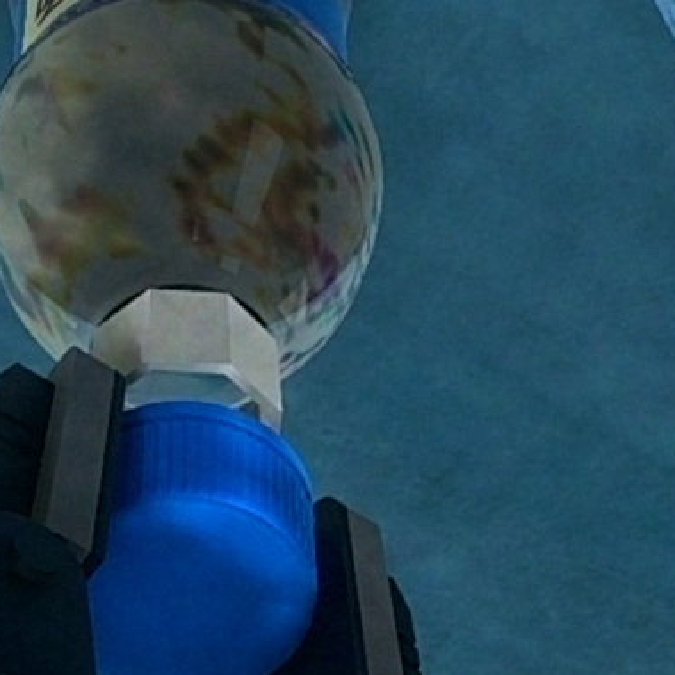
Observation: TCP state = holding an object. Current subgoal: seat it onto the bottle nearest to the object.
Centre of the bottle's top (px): x=182, y=438
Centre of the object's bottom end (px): x=182, y=508
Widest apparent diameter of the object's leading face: 259 px
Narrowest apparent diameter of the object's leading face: 209 px
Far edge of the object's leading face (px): x=183, y=608
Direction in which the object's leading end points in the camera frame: [-0.01, -0.58, 0.82]
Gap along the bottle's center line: 11.0 mm
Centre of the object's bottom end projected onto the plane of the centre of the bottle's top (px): x=182, y=448
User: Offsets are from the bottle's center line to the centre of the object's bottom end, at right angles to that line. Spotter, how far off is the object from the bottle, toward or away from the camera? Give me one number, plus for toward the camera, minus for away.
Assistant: -1.6 mm
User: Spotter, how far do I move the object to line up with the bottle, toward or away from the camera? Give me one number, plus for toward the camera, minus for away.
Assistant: +1.6 mm
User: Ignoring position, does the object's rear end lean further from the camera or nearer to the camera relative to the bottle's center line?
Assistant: Nearer
